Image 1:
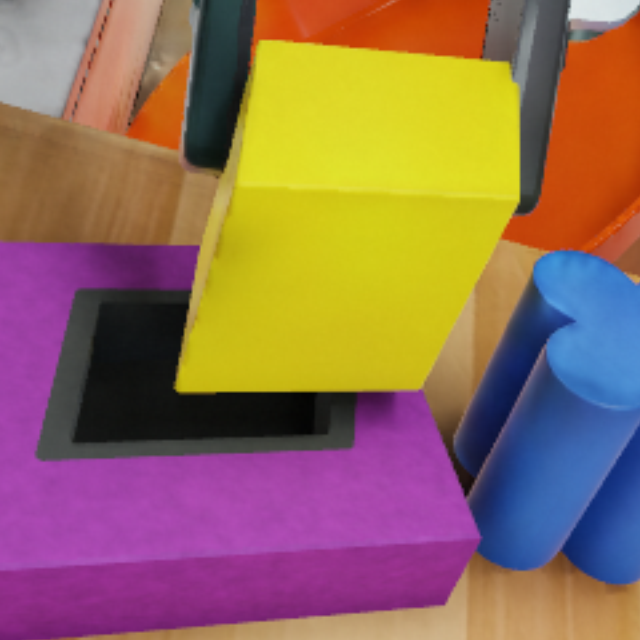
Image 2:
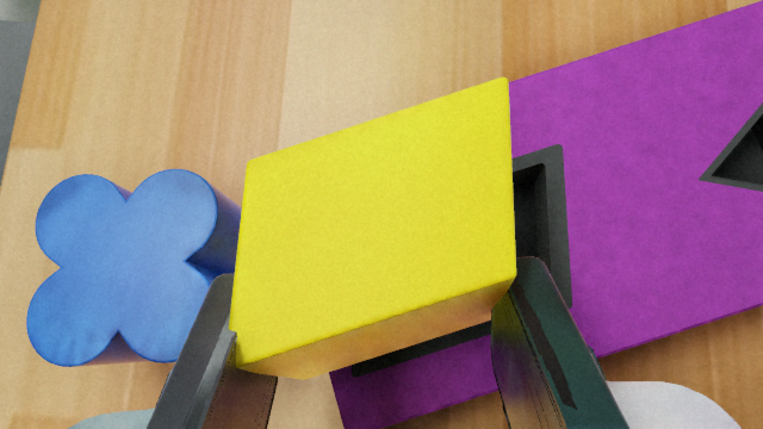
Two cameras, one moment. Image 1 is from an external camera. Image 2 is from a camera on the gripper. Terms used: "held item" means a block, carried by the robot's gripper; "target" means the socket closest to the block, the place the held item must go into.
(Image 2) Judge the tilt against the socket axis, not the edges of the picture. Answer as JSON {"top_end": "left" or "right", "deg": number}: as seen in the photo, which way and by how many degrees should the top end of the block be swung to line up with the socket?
{"top_end": "right", "deg": 2.1}

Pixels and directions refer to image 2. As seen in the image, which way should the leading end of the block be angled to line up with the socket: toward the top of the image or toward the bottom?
top

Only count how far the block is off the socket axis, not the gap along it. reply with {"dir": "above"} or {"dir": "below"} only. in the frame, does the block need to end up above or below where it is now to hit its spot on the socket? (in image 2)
{"dir": "above"}

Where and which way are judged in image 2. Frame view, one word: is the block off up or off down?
down

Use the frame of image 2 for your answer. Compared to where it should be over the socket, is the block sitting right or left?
left

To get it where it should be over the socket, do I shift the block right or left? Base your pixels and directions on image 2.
right

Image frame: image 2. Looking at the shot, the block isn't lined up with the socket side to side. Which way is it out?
Left
